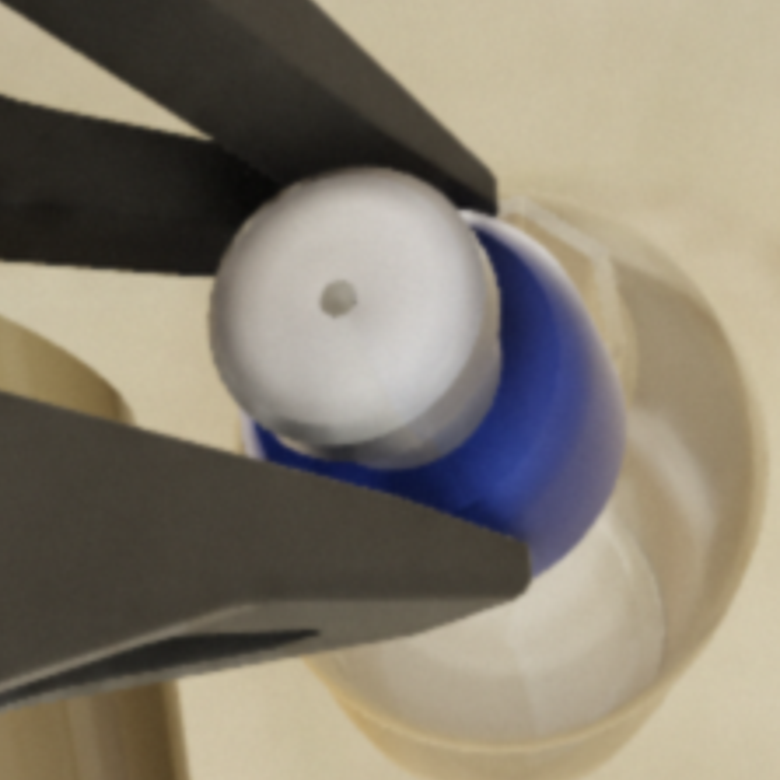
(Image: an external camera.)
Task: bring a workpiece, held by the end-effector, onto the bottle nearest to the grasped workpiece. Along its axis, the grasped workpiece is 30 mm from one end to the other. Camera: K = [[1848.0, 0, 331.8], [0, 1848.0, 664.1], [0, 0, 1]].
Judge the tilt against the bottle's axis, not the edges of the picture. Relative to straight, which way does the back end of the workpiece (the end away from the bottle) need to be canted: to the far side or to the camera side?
Camera side
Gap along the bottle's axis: 3.5 mm
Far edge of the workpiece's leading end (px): (452, 275)
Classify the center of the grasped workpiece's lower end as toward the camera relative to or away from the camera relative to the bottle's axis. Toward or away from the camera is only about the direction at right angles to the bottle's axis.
Toward
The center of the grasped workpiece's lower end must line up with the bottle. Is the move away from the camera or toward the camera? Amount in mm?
Away, 10.0 mm
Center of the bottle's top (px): (495, 321)
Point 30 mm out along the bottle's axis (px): (494, 180)
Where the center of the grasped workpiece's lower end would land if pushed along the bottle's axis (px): (458, 445)
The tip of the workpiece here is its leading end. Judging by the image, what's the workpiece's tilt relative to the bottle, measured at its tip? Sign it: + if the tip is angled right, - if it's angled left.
12.9°
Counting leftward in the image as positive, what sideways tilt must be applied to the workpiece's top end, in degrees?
-12.9°
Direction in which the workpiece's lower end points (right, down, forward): [0.31, 0.17, 0.93]
